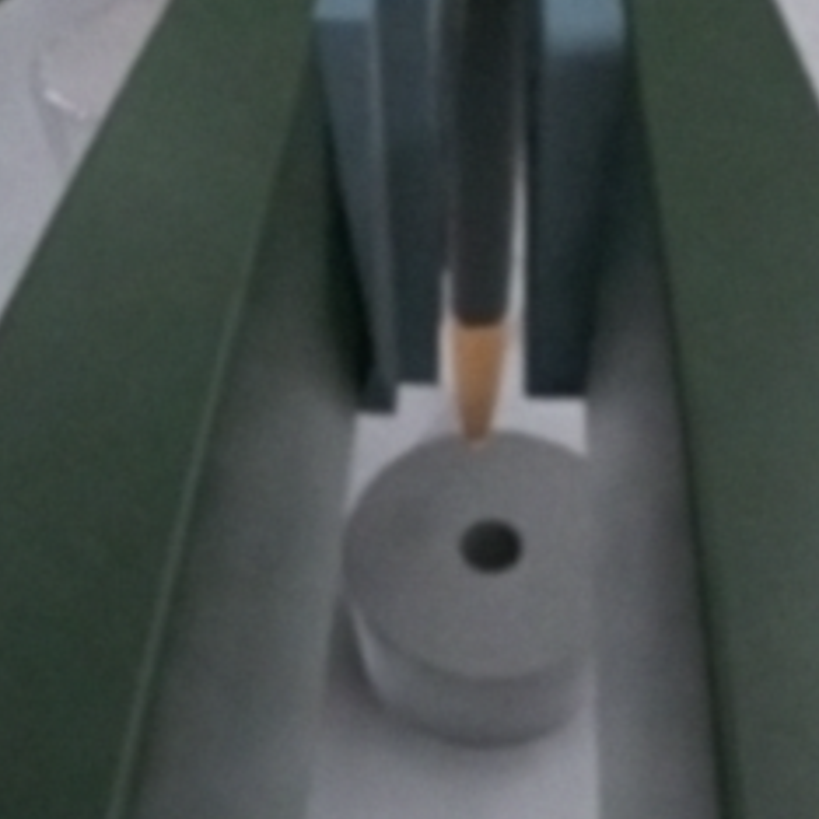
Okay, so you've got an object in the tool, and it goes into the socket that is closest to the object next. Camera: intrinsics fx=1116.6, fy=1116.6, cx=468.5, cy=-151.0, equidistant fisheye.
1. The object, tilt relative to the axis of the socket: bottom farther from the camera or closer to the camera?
Farther
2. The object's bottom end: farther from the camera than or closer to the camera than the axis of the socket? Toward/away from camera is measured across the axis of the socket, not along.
Farther
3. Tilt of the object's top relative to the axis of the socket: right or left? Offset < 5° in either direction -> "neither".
neither
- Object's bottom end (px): (475, 448)
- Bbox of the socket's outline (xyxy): [459, 519, 523, 574]
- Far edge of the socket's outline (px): (491, 519)
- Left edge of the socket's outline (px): (458, 546)
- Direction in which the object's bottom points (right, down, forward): [-0.01, 0.82, 0.57]
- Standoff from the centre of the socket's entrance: 19.2 mm
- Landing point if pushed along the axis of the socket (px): (475, 504)
